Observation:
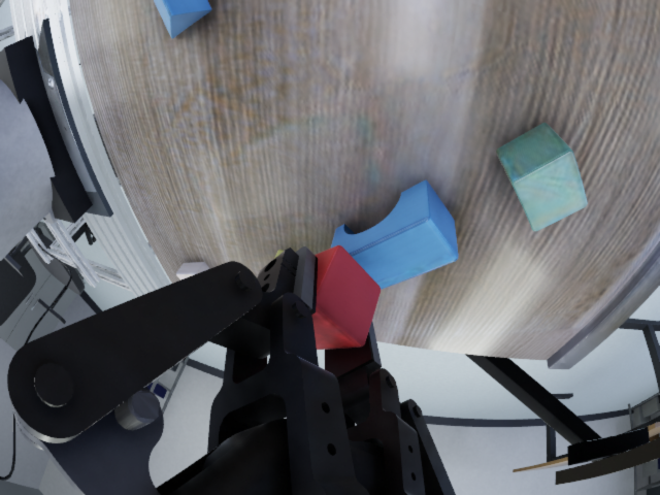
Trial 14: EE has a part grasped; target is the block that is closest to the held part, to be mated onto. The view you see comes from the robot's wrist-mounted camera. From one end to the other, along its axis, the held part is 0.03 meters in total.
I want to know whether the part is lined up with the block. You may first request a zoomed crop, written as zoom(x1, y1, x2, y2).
zoom(130, 50, 510, 430)
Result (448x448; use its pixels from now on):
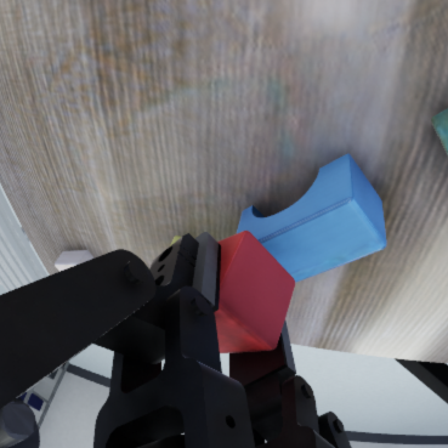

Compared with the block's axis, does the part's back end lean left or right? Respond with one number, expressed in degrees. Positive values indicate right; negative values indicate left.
-7

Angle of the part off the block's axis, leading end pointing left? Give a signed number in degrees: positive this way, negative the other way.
-7

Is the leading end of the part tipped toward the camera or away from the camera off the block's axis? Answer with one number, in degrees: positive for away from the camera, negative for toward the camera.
-1

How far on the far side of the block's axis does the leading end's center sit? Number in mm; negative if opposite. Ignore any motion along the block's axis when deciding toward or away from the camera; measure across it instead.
-3

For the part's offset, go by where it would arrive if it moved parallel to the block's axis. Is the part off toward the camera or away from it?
toward

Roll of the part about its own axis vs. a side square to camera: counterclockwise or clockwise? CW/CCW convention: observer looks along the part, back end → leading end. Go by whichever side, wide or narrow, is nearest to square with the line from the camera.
clockwise

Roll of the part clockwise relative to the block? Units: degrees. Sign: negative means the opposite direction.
0

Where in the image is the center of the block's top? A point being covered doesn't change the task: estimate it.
(305, 253)

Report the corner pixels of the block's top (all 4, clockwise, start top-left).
(228, 255), (351, 197), (388, 249), (271, 292)

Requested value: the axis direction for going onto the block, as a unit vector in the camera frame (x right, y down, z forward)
[0.22, -0.69, 0.69]

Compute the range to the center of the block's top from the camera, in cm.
14.0 cm

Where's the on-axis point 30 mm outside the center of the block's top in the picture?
(297, 315)

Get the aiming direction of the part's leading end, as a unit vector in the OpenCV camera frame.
[0.34, -0.68, 0.65]

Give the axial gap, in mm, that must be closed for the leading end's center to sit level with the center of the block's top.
14 mm

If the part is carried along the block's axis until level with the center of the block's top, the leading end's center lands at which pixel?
(251, 238)
